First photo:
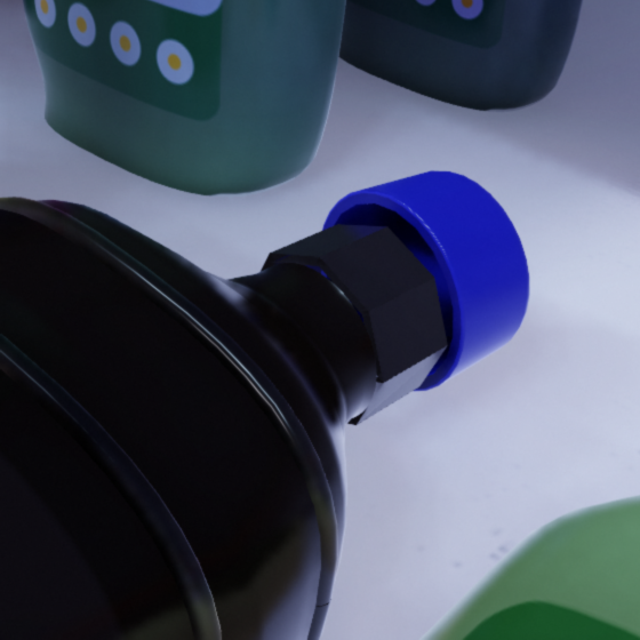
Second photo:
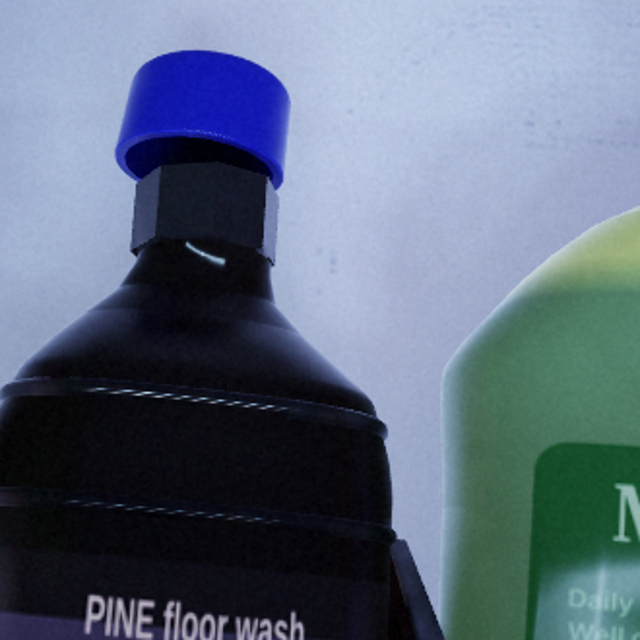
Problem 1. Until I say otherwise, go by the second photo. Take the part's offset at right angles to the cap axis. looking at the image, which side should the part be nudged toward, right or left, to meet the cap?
left
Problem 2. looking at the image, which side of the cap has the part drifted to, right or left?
right
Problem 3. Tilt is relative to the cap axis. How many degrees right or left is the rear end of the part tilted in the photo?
4° right.
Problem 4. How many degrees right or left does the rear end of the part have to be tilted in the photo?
4° left.
